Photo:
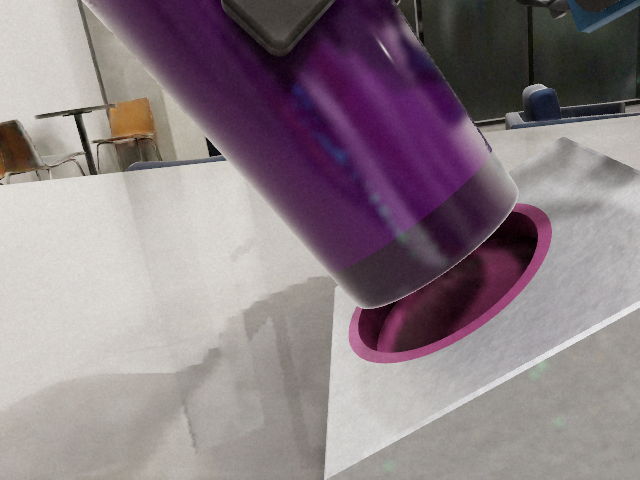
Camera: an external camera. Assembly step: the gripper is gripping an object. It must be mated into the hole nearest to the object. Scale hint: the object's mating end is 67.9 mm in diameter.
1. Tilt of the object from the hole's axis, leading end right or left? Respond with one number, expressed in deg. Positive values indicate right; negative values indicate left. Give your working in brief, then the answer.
Leading end at (434, 248)
50 mm back along its center line: (345, 133)
If it were straight, that would be at (348, 132)
The difference has a component of 2.5 px left
At about 3.08 px/mm, that's 2.5 / 3.08 = 0.8 mm
Its back end leans asin(0.8 / 50) = 1° that way, so its leading end points right
Answer: +1

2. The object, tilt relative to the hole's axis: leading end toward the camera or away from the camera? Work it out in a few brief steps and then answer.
If it were straight, the object would be seen about 67° from end-on
It's seen about 77° from end-on
Its back end leans 77 - 67 = 10° away from the camera, so its leading end points toward the camera
Answer: Toward

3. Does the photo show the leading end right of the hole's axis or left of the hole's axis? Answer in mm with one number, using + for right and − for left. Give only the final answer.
+4.2

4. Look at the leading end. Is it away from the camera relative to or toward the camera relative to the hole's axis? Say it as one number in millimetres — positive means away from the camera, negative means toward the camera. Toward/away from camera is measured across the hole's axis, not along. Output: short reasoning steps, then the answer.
Leading end at (434, 248), hole at (440, 276)
Gap along the axis ≈ 9.2 mm
Pushed straight in, it lands at (449, 268)
Its miss has a component of 1.4 px away from the camera
Scale that way ≈ 1.27 px/mm
Offset = 1.4 / 1.27 = 1.1 mm
Answer: +1.1
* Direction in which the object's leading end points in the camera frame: [0.62, 0.78, 0.08]
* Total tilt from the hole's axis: 10 degrees
